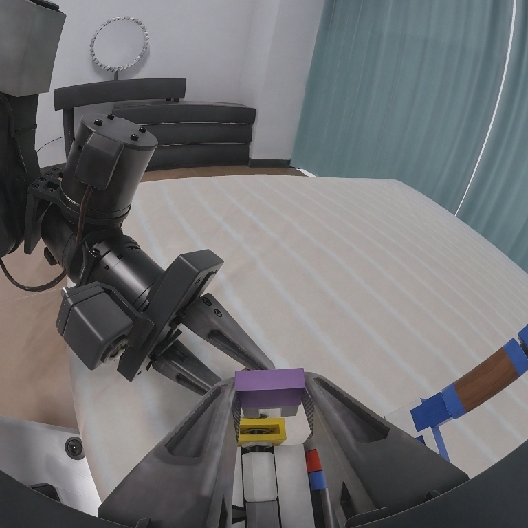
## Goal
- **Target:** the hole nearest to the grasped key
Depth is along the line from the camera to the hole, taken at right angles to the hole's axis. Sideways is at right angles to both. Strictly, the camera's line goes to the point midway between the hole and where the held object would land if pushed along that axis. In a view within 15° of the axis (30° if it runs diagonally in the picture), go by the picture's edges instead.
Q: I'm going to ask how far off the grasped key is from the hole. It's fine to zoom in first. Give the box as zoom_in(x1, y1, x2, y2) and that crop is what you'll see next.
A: zoom_in(180, 330, 320, 470)
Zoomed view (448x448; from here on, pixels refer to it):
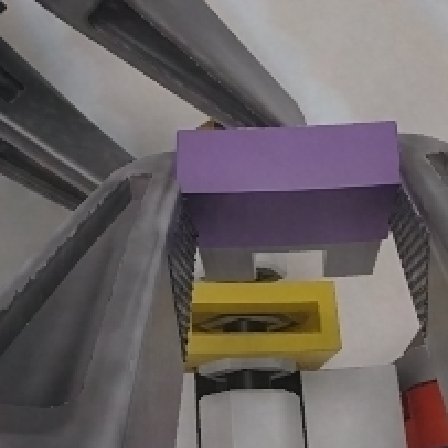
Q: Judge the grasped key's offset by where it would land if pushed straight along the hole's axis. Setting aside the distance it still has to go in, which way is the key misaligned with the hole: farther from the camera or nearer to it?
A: Nearer
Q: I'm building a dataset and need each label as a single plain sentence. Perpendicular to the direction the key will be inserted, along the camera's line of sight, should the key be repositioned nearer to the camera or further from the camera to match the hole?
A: It should be repositioned further from the camera.
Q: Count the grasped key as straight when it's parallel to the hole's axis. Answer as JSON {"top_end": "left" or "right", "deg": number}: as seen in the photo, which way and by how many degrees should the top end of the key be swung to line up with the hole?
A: {"top_end": "right", "deg": 9.2}
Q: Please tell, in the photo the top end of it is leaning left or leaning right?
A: left
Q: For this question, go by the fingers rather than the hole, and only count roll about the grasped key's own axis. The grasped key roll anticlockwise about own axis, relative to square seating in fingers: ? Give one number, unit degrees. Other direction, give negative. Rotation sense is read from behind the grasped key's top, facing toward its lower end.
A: -1.6
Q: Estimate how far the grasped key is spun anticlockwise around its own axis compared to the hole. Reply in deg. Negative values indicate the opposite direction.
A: -2.3
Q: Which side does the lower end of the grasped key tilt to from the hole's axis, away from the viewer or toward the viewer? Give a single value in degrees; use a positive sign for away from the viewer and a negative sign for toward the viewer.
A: 6.7
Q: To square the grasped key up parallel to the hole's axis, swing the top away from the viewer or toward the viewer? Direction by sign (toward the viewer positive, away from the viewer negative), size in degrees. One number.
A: -6.7
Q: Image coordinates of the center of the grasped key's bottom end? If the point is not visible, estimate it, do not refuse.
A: (289, 273)
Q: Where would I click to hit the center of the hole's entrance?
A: (256, 318)
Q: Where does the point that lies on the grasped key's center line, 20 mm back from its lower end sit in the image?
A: (288, 229)
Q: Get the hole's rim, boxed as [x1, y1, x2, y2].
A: [190, 302, 322, 334]
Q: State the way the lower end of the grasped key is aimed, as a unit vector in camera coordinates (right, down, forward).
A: [0.02, 0.78, 0.63]
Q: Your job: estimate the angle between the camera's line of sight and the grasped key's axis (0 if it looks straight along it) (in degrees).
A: 17.4
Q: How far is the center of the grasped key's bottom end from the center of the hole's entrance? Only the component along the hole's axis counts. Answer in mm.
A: 38.6 mm
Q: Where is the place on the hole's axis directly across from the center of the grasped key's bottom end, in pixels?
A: (297, 255)
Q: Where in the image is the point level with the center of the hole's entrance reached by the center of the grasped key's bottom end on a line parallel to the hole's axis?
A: (249, 333)
